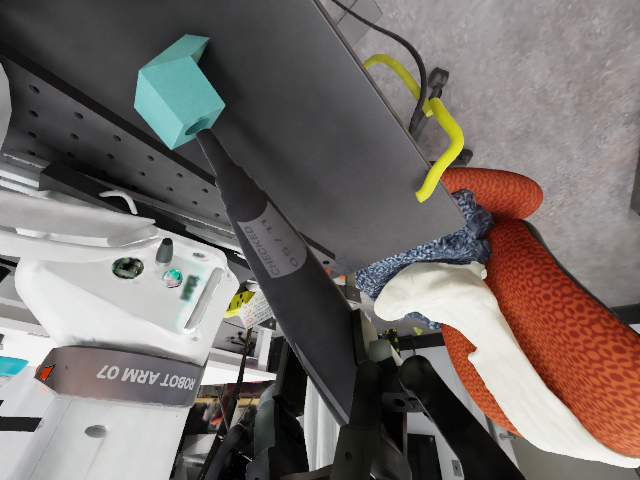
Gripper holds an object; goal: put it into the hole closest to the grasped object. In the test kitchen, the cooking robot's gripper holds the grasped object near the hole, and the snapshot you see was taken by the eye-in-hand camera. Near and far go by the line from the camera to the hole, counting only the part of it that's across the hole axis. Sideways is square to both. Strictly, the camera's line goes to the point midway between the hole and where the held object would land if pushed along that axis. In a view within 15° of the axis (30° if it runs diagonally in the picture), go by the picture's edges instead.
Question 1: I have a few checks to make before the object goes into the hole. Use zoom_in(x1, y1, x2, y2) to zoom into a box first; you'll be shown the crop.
zoom_in(160, 80, 260, 180)
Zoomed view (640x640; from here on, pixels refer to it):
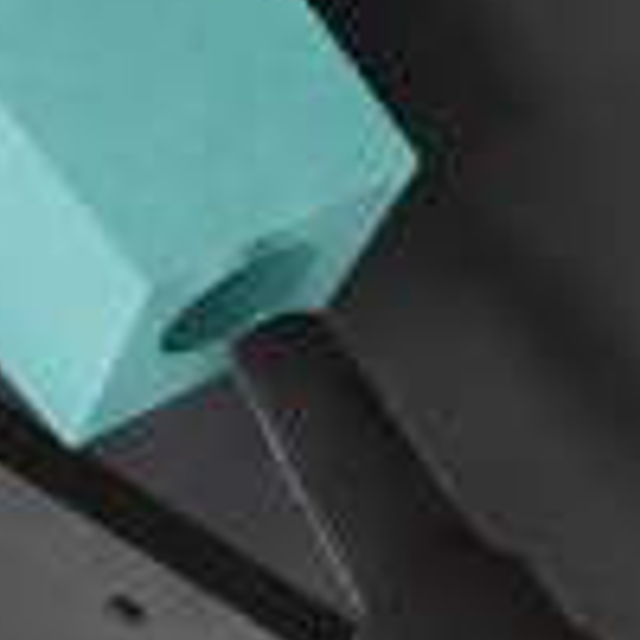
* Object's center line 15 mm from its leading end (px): (367, 483)
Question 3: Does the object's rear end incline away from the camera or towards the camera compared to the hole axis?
Towards
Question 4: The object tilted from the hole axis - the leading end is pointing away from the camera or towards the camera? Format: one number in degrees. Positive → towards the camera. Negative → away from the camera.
-17
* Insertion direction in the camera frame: [-0.55, -0.76, -0.36]
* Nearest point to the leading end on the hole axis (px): (277, 345)
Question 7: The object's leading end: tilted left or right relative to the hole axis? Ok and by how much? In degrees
7° right
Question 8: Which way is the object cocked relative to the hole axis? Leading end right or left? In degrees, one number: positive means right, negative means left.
+7
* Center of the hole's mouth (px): (240, 298)
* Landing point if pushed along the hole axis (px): (245, 297)
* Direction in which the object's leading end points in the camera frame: [-0.51, -0.86, -0.06]
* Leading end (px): (282, 344)
